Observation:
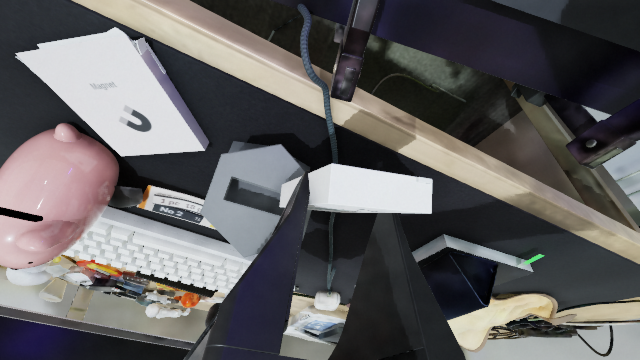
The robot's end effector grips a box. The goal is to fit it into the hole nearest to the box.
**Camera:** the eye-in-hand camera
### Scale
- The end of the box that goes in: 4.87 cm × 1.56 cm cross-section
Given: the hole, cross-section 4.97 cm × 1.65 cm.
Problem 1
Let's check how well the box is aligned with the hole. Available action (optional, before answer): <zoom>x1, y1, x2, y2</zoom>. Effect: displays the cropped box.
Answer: <zoom>170, 90, 410, 330</zoom>
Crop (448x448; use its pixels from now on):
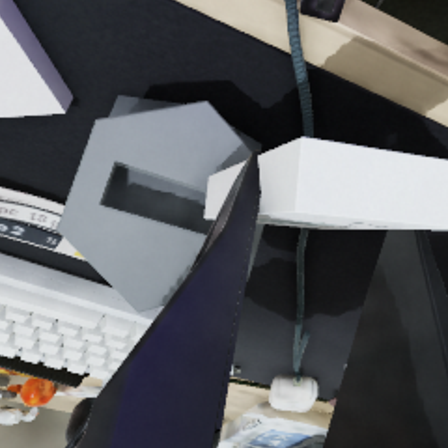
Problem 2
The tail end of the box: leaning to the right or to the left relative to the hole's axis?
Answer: right
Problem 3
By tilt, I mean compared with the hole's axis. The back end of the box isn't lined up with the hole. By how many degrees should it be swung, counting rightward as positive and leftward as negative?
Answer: -4°
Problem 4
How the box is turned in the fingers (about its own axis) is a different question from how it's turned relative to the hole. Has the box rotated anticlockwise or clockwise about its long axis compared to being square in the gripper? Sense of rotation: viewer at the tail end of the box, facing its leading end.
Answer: anticlockwise
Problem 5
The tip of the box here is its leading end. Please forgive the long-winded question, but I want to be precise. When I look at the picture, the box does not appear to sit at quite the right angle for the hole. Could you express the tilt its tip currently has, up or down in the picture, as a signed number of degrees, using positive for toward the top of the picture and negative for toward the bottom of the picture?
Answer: -2°
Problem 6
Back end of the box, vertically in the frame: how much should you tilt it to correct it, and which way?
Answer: 2°, down
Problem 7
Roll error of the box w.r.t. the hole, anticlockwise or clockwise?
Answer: anticlockwise
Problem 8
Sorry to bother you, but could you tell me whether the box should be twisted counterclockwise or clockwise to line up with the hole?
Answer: Clockwise
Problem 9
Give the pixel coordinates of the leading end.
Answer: (268, 204)
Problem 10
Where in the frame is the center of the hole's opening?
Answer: (174, 202)
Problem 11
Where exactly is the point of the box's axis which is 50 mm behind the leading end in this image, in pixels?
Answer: (326, 196)
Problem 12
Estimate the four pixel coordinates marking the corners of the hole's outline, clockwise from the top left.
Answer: (114, 160), (243, 201), (230, 242), (99, 204)
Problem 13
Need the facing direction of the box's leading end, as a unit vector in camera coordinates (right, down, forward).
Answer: [-0.35, 0.11, 0.93]
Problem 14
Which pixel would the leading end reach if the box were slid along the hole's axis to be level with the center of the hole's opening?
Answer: (265, 204)
